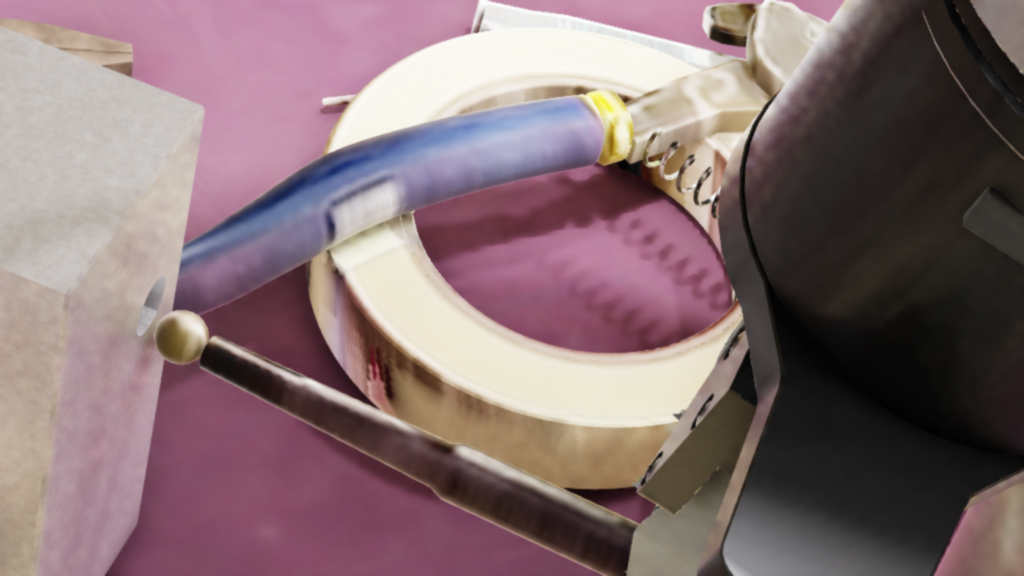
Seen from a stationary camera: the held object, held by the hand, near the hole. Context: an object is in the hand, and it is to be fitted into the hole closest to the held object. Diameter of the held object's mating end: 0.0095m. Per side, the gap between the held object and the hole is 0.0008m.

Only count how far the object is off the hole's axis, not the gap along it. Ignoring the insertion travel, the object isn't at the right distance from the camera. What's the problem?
It's too far from the camera.

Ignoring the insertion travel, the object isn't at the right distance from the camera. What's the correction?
Bring it closer to the camera.

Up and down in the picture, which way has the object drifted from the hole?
Down

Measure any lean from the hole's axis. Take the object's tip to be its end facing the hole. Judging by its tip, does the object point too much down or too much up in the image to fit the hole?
up

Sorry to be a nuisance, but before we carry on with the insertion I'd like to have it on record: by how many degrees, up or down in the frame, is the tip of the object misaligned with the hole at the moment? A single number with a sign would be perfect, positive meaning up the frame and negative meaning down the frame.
+3°
